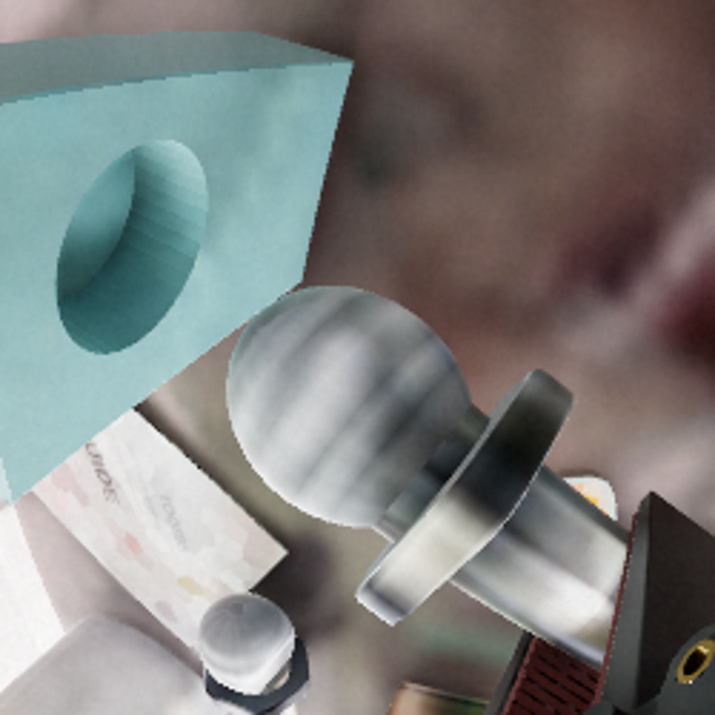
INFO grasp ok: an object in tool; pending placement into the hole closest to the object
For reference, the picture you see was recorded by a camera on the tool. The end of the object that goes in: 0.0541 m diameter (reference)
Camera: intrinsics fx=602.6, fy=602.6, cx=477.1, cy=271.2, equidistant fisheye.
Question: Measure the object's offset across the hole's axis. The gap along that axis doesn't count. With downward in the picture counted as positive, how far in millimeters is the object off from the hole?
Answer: +3.3 mm
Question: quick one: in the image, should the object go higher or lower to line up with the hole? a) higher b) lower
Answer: a
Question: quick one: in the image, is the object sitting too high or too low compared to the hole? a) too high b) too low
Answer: b
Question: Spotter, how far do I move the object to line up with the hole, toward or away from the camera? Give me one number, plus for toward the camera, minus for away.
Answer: +17.2 mm
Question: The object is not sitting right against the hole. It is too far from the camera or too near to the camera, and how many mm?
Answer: Too far from the camera, by 17.2 mm.
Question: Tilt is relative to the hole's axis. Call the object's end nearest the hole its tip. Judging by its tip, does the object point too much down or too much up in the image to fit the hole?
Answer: up
